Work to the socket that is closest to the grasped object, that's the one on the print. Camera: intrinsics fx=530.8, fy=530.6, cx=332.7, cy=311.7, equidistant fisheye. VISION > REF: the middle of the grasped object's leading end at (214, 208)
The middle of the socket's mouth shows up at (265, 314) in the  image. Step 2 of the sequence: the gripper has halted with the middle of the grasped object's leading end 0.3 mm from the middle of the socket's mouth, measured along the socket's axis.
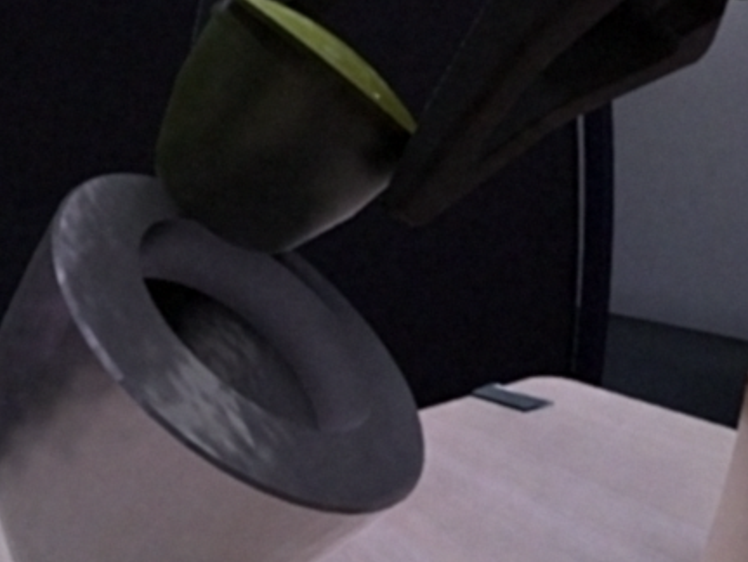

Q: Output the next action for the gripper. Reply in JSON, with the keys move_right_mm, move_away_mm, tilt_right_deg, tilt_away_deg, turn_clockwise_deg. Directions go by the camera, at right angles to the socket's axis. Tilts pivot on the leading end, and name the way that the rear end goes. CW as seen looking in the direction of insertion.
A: {"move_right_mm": 18.4, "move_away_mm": -23.0, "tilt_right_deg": 0, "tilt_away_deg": -1, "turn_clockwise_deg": 0}
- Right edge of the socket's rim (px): (373, 397)
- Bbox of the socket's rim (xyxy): [138, 218, 373, 432]
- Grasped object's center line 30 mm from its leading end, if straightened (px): (312, 86)
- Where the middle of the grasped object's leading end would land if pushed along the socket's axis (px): (213, 209)
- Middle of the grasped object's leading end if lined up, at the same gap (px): (266, 312)
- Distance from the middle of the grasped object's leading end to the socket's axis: 29.4 mm
